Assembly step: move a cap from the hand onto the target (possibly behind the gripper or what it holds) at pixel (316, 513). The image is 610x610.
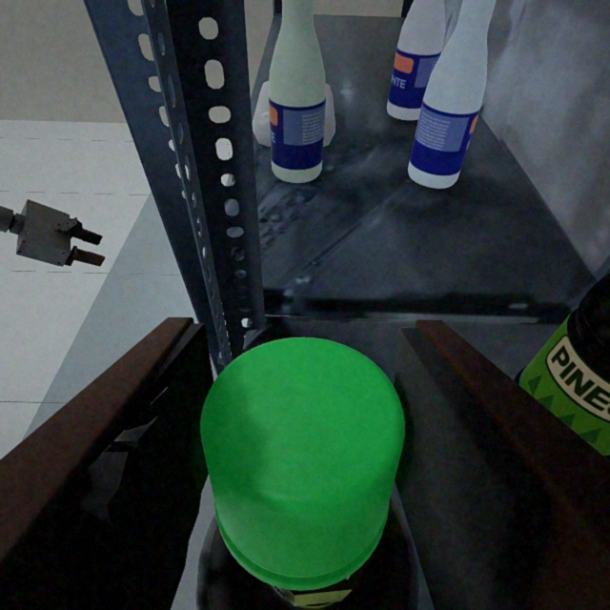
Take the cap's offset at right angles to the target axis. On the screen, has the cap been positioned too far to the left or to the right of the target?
It has been positioned too far to the left.
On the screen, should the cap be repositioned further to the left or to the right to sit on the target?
It should be repositioned further to the right.
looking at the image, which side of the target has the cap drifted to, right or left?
left
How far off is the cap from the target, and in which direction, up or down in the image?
2.7 mm up
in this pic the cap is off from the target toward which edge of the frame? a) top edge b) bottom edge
a
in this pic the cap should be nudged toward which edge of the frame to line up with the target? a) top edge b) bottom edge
b
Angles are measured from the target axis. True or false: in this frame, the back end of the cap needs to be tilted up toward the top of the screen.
False
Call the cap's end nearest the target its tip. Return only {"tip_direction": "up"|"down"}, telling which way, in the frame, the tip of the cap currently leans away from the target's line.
{"tip_direction": "down"}
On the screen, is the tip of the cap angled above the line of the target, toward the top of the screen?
No
